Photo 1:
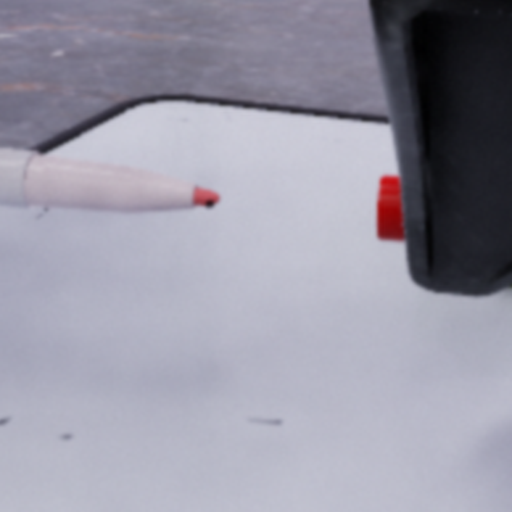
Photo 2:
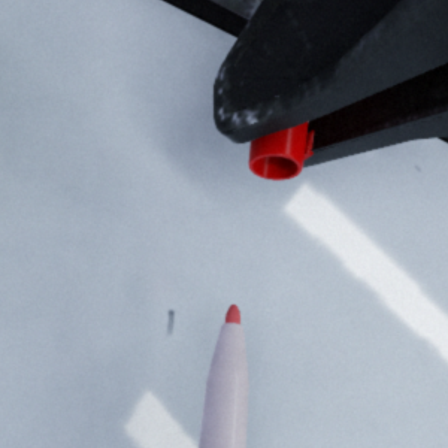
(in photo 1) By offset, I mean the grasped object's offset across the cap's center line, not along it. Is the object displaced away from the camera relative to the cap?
Yes
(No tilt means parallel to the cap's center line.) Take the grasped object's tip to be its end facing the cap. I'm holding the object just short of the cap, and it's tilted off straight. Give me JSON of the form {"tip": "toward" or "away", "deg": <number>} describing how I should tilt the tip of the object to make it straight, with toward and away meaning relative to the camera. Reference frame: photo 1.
{"tip": "toward", "deg": 2}
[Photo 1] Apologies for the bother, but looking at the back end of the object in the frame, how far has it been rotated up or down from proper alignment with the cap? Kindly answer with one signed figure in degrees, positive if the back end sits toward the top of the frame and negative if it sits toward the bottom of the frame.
+3°
